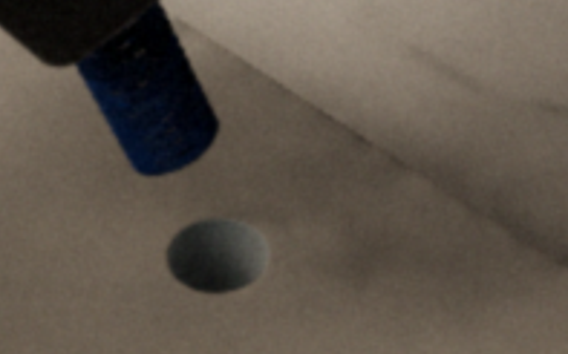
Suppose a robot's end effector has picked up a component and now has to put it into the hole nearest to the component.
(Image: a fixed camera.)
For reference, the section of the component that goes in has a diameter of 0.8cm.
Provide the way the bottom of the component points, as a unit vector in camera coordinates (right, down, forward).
[0.20, 0.79, 0.58]

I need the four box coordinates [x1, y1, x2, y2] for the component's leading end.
[129, 110, 220, 176]

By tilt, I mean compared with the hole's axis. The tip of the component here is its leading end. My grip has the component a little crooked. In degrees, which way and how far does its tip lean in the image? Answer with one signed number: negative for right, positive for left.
-23°

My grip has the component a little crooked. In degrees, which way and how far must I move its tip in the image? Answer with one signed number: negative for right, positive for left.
23°

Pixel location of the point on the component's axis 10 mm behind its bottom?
(128, 53)

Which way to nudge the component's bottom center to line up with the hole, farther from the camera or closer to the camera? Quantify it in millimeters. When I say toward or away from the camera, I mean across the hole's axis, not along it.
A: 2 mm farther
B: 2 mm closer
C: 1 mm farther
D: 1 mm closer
C

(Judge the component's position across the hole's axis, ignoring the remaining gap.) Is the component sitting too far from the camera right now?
No

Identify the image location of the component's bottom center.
(175, 142)

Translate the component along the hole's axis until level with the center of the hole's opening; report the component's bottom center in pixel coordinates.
(170, 261)

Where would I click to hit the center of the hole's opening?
(218, 253)

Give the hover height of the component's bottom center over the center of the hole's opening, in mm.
15

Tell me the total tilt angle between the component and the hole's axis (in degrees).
23
